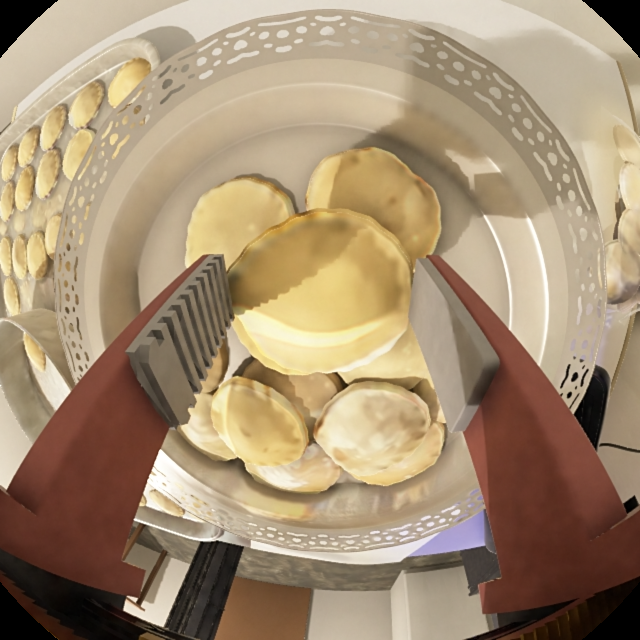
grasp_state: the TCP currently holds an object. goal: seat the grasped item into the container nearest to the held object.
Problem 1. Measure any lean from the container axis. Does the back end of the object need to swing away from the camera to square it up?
No

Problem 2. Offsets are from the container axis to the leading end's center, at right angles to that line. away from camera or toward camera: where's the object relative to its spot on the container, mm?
toward camera, 23 mm

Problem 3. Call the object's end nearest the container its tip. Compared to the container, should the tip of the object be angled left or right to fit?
Right.

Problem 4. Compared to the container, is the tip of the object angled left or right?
Left.

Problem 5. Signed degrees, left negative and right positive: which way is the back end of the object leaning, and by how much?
+5°
